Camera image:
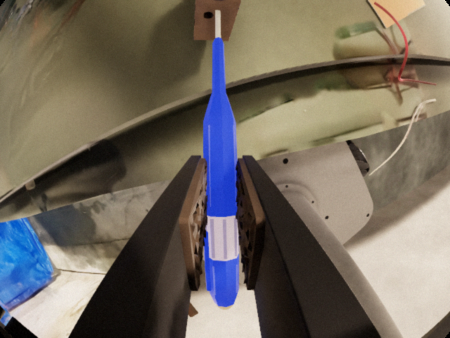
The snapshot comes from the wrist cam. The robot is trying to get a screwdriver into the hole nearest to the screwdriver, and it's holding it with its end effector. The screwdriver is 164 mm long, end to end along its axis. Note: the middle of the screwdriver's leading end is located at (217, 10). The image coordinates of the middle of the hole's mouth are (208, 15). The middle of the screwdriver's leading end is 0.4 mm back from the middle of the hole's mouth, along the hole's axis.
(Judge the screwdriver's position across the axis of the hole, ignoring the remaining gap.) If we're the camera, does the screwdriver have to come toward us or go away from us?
away from us

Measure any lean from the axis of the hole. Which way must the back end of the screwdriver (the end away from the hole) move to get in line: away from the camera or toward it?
Away from the camera

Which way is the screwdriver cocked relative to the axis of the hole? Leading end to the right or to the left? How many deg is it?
1° right

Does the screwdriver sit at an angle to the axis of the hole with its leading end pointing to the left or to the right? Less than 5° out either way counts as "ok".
ok

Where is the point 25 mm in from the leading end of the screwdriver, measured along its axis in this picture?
(218, 37)

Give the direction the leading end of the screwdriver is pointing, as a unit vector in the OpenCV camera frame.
[-0.03, -1.00, 0.06]

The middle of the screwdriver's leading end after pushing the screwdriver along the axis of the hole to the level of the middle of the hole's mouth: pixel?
(217, 9)

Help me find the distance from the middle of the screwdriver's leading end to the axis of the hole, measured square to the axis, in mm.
7.7
